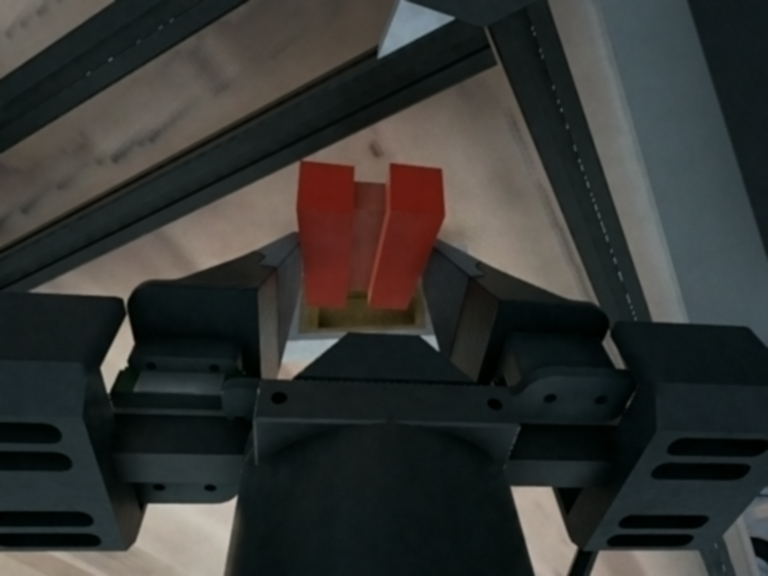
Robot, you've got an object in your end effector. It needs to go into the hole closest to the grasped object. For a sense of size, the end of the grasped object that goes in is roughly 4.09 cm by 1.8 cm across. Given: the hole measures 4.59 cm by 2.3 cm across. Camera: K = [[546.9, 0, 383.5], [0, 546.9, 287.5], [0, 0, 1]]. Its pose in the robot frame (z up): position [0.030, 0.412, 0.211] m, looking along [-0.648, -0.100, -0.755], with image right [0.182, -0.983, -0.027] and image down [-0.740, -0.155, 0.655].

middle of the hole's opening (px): [361, 302]
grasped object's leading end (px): [356, 288]
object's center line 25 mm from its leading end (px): [361, 257]
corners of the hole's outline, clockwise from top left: [311, 281], [413, 277], [415, 324], [308, 328]
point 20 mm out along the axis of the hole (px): [355, 280]
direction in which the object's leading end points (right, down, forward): [-0.11, 0.46, 0.88]
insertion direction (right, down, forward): [0.08, 0.47, 0.88]
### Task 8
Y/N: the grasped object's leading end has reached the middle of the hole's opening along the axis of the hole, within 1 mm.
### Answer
no
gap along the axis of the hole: 17.2 mm
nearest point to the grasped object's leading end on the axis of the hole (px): [356, 283]
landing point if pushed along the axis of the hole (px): [362, 307]
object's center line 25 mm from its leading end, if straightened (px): [348, 256]
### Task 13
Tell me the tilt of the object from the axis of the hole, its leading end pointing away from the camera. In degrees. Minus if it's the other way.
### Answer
3
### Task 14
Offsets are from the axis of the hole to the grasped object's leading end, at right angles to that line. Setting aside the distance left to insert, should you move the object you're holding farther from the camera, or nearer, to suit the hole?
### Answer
Farther
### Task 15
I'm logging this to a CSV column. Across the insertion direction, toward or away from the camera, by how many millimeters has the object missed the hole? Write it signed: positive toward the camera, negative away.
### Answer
2.3
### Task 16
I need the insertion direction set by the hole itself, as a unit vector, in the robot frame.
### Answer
[-0.90, -0.24, -0.36]
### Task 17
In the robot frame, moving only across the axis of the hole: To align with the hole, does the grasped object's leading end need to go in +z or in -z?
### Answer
-z
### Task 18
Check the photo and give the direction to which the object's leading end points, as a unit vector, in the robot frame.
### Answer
[-0.93, -0.05, -0.36]
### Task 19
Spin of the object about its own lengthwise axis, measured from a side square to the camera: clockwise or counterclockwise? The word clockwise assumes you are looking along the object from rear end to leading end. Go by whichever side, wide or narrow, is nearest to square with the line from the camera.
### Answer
counterclockwise
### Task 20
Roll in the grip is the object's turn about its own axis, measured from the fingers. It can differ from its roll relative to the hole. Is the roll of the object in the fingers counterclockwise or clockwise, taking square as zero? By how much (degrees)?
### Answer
0°
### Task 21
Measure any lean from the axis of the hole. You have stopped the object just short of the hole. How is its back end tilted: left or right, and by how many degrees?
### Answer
Right, 11°
